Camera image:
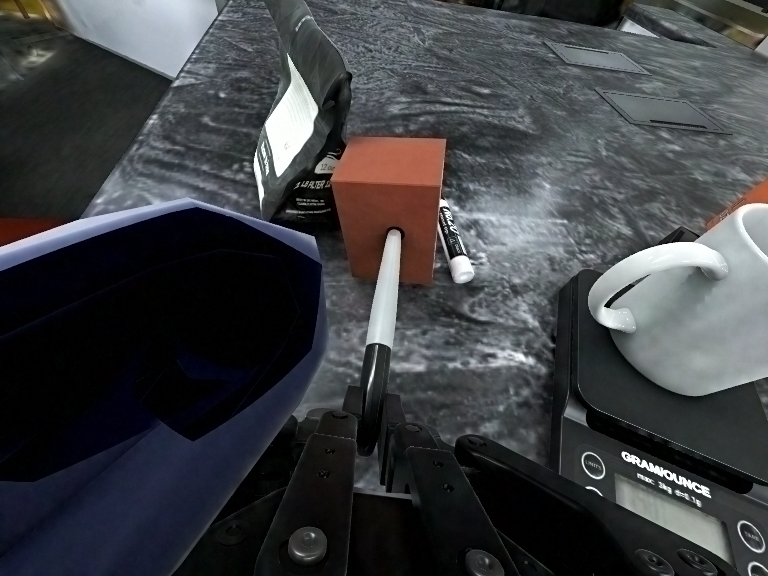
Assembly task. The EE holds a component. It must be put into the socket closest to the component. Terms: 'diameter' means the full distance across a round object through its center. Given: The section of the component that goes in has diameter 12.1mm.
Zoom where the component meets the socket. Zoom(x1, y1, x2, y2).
zoom(360, 200, 460, 300)
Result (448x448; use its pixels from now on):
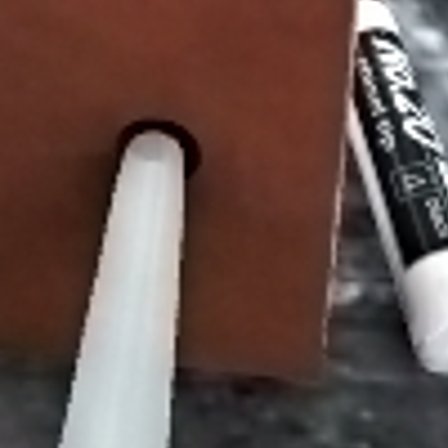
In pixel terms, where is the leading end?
(156, 144)
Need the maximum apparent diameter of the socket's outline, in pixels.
87
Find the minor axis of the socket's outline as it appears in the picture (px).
64
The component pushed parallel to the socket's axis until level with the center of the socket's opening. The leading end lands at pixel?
(156, 143)
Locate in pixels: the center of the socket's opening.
(157, 152)
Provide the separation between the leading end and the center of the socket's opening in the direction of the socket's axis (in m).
0.0002
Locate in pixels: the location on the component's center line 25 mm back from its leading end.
(139, 265)
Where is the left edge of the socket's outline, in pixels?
(115, 142)
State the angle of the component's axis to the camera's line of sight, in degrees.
43
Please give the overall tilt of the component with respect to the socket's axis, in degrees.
4
